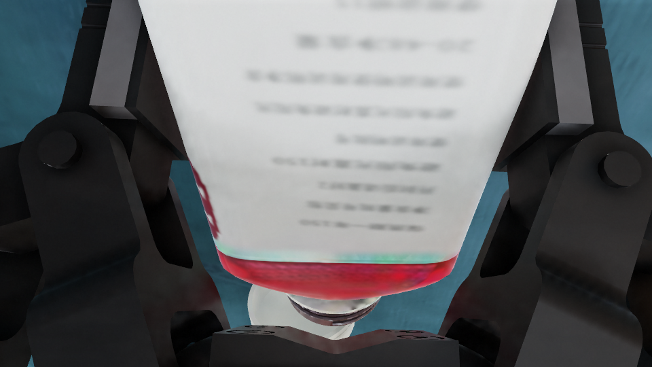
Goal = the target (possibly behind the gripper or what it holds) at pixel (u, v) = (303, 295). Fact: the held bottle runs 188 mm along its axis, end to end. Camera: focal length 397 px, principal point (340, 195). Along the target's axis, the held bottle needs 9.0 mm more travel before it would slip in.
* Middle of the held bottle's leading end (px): (333, 282)
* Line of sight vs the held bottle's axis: 33.0°
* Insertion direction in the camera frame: [-0.04, 0.77, 0.64]
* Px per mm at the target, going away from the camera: 2.2
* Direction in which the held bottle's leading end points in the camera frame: [-0.03, 0.71, 0.70]
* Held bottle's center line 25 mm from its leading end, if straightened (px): (336, 234)
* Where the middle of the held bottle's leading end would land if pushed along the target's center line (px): (332, 297)
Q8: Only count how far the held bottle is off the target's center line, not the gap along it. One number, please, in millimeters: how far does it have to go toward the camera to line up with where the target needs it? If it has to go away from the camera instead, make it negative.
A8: -1.0 mm
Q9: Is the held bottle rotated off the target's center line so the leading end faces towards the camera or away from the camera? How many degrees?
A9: 5.1° away
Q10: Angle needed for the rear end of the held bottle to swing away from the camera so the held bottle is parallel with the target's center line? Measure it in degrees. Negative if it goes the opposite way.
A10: 5.1
